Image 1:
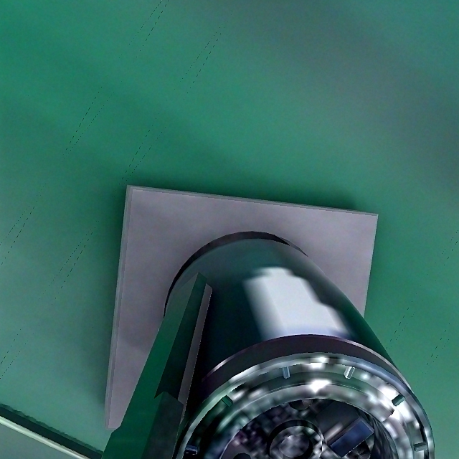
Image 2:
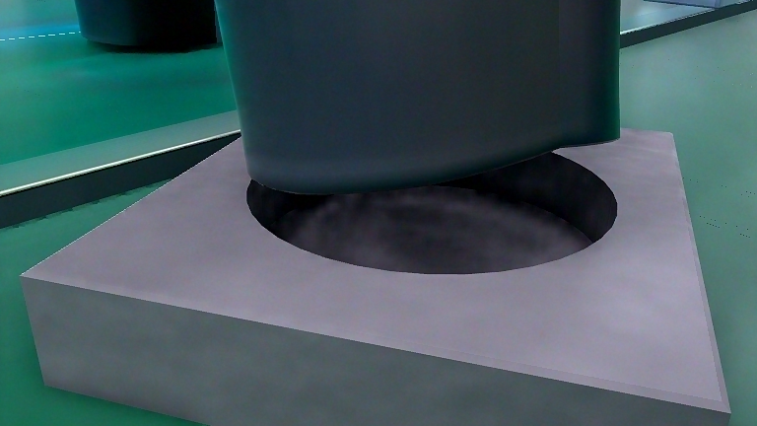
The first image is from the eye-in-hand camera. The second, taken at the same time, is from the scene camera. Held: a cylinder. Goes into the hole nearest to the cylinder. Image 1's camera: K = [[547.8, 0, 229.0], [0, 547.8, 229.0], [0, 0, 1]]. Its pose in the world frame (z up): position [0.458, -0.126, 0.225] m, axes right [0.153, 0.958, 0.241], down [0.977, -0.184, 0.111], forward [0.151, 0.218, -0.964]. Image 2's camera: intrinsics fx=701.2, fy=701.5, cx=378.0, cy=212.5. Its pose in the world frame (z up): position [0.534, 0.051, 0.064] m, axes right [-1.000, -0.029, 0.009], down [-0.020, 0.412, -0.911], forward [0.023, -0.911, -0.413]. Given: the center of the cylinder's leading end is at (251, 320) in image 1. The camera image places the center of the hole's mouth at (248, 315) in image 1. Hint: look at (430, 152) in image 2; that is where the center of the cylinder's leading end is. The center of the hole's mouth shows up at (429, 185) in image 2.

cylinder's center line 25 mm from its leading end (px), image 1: (261, 349)
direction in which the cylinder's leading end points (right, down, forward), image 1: [-0.11, -0.26, 0.96]
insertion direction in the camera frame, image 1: [-0.24, -0.11, 0.96]
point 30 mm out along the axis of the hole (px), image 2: (435, 28)
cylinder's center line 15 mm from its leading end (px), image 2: (422, 73)
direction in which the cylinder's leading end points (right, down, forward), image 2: [0.11, 0.96, 0.26]
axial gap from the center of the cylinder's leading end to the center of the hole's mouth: 6.5 mm
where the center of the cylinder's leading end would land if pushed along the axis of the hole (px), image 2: (428, 184)
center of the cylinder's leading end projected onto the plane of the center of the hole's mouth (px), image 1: (246, 316)
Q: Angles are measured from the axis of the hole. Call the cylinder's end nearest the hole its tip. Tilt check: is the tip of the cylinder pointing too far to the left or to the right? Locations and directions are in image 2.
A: right
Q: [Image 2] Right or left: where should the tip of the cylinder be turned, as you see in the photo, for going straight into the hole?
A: left
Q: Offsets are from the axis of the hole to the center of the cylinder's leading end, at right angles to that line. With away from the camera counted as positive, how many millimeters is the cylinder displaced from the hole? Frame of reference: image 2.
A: 0.7 mm
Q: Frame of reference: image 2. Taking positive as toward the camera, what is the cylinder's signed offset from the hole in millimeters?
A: -0.7 mm
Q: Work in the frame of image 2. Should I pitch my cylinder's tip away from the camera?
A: Yes.
